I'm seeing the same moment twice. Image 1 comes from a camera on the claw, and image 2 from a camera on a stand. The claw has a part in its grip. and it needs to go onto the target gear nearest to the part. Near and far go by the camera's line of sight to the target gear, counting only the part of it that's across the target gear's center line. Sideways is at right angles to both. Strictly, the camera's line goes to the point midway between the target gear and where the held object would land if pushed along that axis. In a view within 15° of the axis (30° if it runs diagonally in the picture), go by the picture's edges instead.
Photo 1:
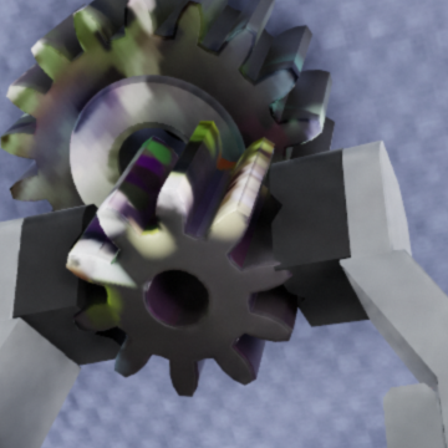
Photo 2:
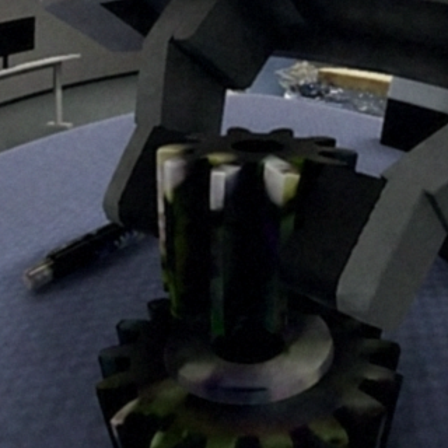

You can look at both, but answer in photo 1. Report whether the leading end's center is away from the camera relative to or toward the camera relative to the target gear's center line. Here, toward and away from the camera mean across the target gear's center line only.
away

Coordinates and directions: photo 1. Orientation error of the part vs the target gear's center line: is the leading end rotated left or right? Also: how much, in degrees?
right, 1°
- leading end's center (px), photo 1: (213, 215)
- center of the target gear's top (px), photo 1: (154, 167)
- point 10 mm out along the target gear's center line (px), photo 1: (138, 194)
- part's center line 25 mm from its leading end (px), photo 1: (177, 299)
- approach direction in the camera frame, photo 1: [0.20, -0.43, 0.88]
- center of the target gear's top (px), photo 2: (248, 336)
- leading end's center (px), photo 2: (249, 287)
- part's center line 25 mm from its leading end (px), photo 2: (258, 145)
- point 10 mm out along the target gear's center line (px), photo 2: (249, 280)
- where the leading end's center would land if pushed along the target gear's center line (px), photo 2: (249, 299)
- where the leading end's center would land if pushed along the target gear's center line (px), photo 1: (215, 208)

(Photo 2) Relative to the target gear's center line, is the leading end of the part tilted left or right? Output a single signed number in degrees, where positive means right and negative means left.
0
